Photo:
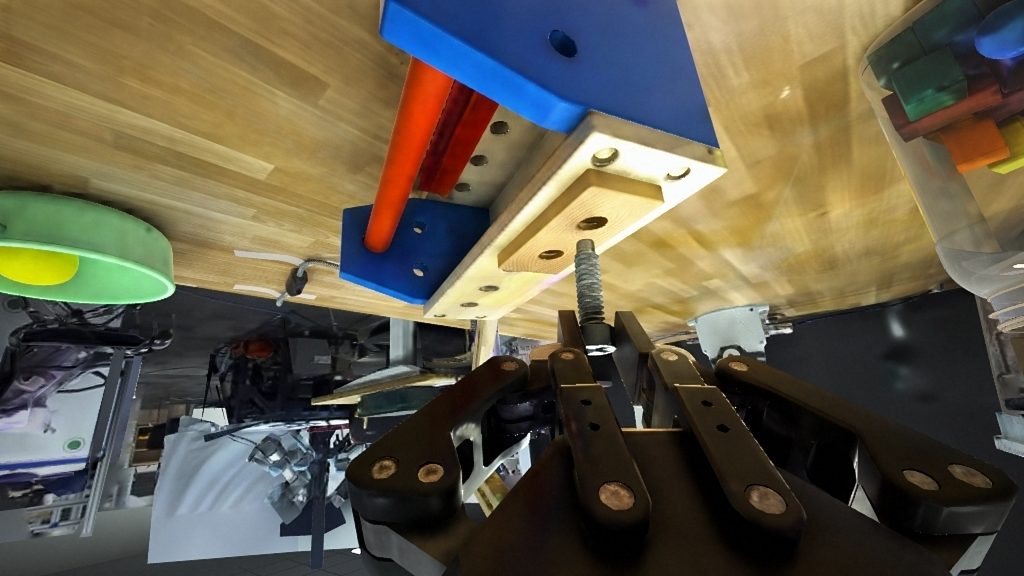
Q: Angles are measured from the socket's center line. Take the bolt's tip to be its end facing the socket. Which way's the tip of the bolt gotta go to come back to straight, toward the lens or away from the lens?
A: Toward
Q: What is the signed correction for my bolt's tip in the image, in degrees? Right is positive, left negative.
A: -3°
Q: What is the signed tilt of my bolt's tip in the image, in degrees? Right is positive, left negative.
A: 3°
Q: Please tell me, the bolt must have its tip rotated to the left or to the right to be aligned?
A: To the left.
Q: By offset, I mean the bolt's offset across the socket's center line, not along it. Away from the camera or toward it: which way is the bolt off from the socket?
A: away
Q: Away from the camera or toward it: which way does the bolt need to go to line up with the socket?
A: toward
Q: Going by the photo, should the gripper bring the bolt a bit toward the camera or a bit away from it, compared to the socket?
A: A bit toward the camera, 5 mm.
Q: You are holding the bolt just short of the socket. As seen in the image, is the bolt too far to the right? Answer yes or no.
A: No
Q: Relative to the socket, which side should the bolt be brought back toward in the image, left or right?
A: Right
